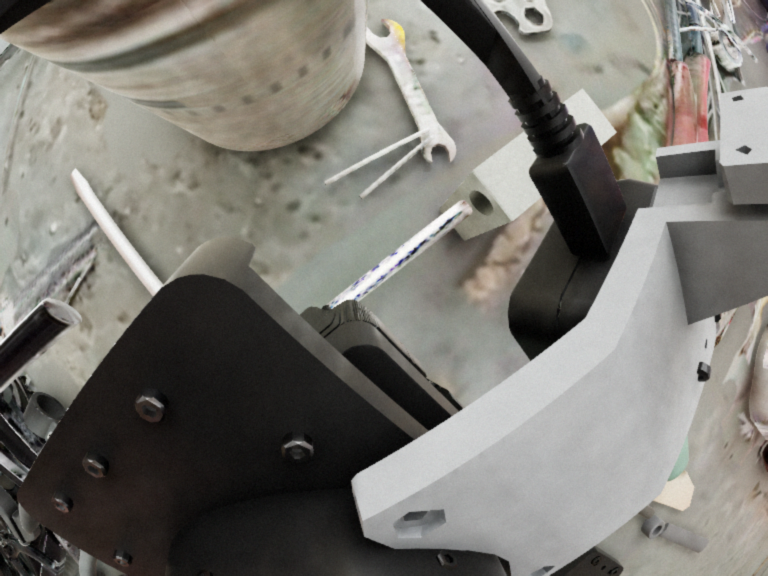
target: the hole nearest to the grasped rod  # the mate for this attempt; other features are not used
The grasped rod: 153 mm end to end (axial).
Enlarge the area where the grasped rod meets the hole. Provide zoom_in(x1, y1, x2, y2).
zoom_in(360, 140, 550, 330)
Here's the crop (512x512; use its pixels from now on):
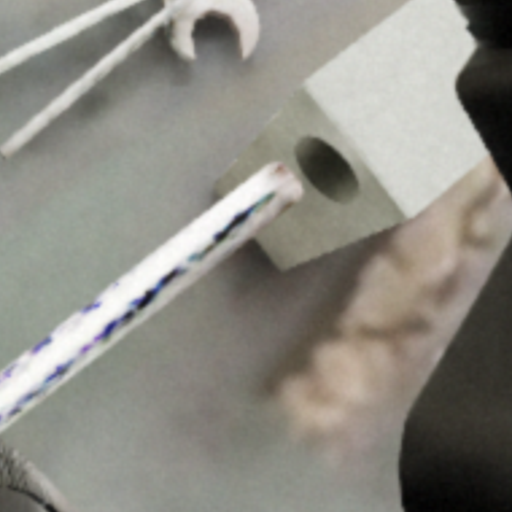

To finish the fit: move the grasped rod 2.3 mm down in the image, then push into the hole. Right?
No. Tilt the grasped rod's tail end 6° closer to the camera, pivoting on its leading end. Then make that move, and slide it straight in.

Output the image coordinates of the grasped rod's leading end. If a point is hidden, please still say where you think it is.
x=288, y=178

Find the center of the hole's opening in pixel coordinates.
x=326, y=170

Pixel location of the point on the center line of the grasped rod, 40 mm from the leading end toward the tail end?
x=53, y=360

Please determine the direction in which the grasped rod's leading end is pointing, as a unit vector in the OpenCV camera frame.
[0.79, -0.61, -0.12]

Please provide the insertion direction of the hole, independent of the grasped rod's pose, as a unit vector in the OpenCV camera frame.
[0.78, -0.63, -0.02]

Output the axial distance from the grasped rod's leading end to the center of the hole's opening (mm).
4.7 mm

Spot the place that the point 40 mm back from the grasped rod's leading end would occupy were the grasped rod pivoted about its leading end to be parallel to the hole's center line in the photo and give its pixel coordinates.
x=55, y=365

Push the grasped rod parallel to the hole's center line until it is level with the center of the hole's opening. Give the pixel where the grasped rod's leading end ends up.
x=313, y=158
